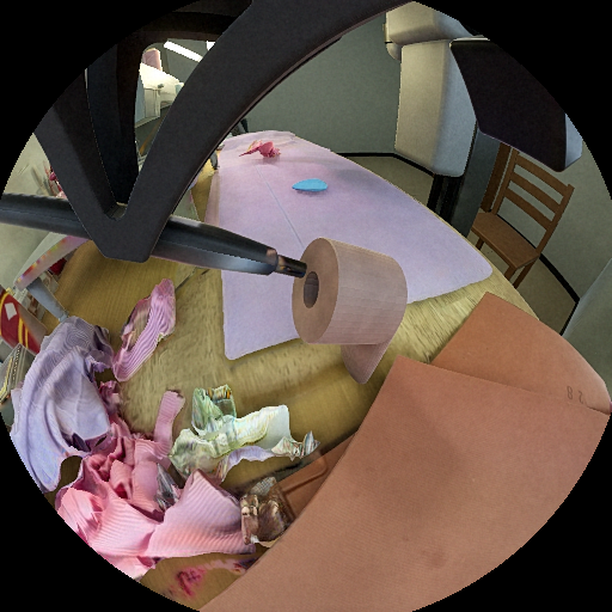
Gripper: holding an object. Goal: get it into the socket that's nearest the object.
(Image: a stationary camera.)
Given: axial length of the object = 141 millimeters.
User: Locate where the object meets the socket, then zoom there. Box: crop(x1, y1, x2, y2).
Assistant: crop(170, 230, 380, 440)
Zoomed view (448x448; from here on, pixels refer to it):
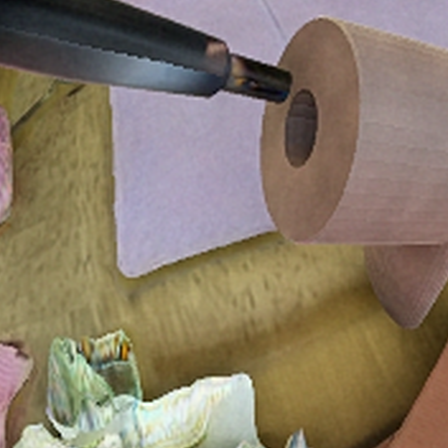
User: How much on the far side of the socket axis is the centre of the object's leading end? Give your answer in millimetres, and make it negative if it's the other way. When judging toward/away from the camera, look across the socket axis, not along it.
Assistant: -2
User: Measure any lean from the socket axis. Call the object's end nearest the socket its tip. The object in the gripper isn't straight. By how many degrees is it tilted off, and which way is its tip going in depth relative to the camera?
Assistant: 5°, tip away from the camera
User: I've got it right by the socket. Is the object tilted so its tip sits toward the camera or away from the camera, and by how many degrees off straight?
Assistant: Tip away from the camera, 5°
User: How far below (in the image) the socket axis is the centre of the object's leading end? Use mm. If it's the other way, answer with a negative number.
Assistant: -6
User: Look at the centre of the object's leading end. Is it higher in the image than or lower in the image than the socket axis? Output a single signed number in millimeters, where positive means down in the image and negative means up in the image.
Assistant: -6
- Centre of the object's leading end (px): (283, 87)
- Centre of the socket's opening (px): (299, 128)
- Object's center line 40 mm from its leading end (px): (22, 18)
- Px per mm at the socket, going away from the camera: 2.5
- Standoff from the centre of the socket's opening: 5 mm
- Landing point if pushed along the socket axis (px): (311, 91)
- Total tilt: 8 deg
